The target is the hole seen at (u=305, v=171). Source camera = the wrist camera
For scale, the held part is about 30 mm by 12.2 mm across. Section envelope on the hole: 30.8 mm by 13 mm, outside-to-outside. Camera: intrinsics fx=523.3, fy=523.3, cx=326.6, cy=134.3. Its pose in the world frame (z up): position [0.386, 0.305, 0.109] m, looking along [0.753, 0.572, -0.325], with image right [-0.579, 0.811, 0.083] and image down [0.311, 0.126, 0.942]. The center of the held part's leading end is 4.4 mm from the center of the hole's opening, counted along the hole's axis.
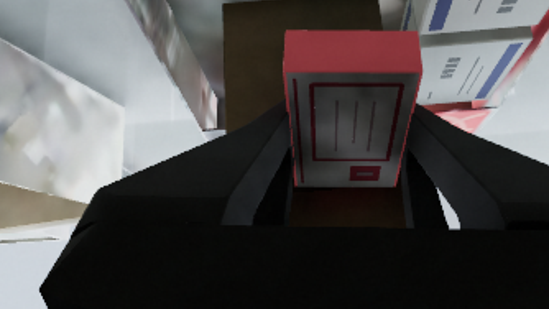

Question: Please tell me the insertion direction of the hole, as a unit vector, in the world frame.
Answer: [0.80, 0.60, 0.00]
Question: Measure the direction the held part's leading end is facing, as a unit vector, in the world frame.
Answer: [0.80, 0.55, 0.25]
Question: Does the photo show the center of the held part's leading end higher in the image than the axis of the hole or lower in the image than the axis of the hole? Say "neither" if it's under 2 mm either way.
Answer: neither
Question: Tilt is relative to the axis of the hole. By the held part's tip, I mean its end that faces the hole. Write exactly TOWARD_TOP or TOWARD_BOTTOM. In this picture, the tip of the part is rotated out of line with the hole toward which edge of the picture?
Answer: TOWARD_BOTTOM
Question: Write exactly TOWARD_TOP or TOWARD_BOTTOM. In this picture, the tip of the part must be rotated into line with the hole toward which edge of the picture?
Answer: TOWARD_TOP
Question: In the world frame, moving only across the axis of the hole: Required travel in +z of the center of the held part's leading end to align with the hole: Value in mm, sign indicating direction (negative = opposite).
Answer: -2
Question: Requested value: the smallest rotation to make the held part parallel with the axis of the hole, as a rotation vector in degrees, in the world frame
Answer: [-8, 11, 2]
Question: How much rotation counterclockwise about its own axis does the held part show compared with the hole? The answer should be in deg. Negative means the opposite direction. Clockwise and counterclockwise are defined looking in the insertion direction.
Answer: -4.9
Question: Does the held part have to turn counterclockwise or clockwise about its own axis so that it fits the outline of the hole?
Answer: counterclockwise
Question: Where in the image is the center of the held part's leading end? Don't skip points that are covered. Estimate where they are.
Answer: (345, 169)
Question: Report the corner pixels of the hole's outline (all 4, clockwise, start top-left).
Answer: (255, 156), (352, 147), (356, 187), (256, 196)
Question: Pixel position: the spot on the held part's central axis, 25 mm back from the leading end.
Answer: (347, 122)
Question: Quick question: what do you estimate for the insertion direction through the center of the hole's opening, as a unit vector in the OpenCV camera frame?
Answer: [0.02, 0.32, 0.95]
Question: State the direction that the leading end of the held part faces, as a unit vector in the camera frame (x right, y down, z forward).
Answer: [0.00, 0.55, 0.84]
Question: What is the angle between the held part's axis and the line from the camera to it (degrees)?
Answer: 29.6°
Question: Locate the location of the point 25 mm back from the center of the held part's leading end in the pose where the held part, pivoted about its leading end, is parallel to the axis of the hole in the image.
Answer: (346, 144)
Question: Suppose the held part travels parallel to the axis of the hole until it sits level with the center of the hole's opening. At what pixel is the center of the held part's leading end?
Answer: (344, 173)
